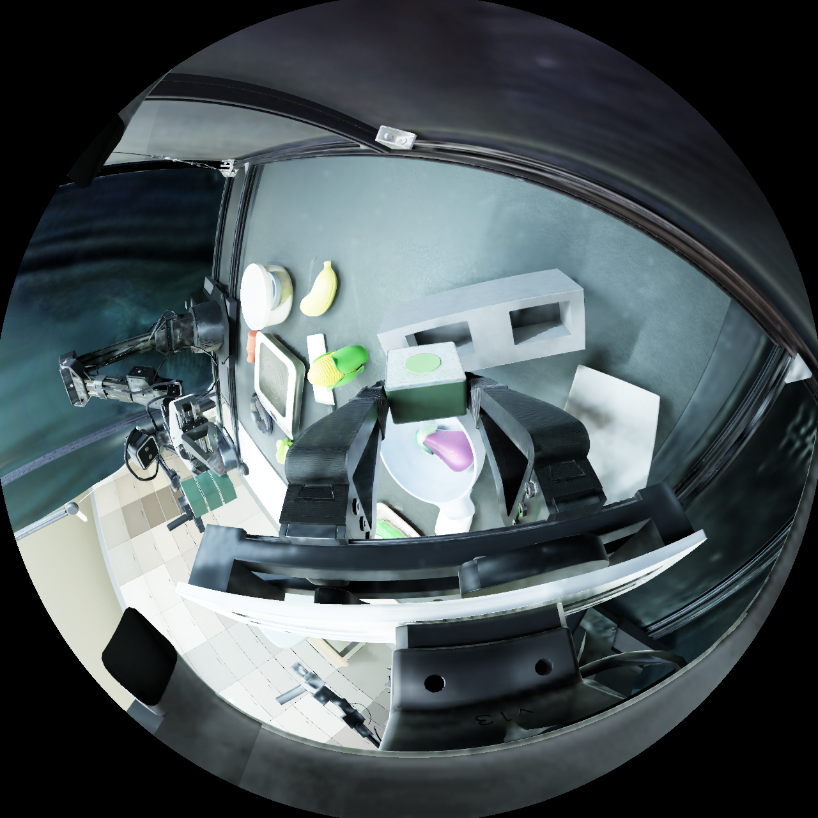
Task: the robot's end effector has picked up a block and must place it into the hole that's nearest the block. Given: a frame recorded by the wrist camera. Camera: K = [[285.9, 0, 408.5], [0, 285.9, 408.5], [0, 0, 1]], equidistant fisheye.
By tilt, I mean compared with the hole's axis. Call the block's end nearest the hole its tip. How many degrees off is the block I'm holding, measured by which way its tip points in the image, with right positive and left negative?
-7°
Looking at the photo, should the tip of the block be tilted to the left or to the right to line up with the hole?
To the right.
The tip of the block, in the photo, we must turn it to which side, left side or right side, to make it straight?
right
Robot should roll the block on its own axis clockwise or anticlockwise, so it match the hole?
anticlockwise
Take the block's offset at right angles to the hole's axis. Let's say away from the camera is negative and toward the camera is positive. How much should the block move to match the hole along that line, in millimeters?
+1.7 mm
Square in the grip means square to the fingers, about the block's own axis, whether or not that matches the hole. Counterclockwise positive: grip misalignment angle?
+5°
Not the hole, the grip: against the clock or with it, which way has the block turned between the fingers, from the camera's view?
against
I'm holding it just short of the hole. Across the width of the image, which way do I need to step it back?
To the right.
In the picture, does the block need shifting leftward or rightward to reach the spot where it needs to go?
It needs shifting rightward.
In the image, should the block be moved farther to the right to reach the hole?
Yes
